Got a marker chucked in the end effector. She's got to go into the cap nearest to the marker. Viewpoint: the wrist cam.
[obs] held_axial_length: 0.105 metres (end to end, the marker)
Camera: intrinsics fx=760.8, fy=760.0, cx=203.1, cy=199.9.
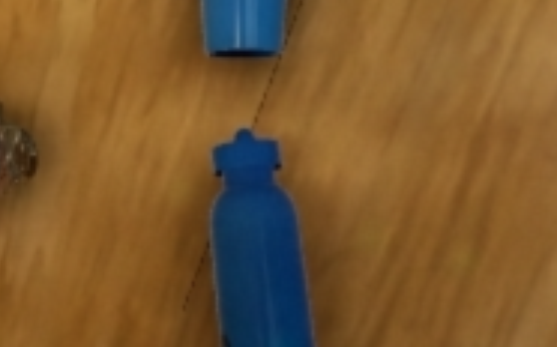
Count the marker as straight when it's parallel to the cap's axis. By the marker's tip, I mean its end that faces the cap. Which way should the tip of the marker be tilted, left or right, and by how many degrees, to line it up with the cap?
Right, 6 degrees
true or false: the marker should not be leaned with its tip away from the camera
true
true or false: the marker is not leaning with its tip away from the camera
false
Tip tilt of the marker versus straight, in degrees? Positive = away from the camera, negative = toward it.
+11°
